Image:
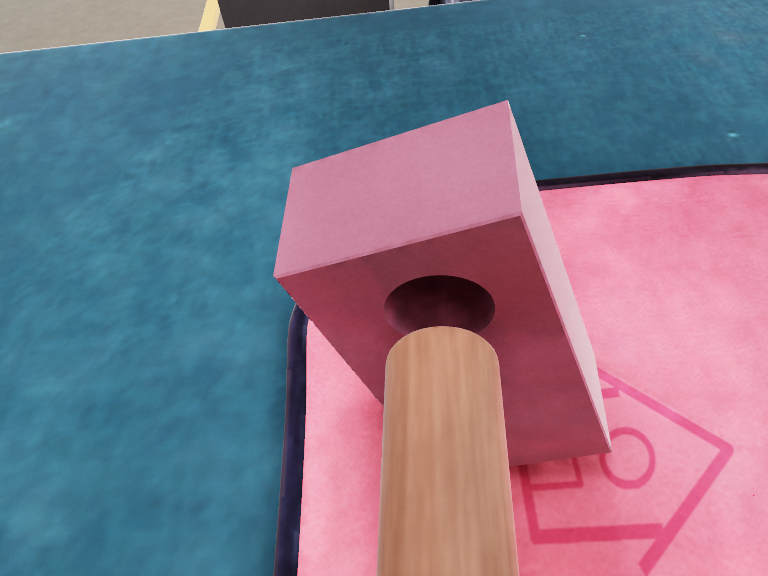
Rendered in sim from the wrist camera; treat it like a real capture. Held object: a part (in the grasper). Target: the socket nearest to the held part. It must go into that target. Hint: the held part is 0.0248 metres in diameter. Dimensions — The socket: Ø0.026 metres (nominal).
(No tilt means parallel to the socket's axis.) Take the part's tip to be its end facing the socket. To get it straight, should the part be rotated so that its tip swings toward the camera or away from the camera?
Toward the camera
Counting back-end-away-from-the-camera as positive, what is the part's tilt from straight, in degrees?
-5 degrees
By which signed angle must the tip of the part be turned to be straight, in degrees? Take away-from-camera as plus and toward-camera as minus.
-5°
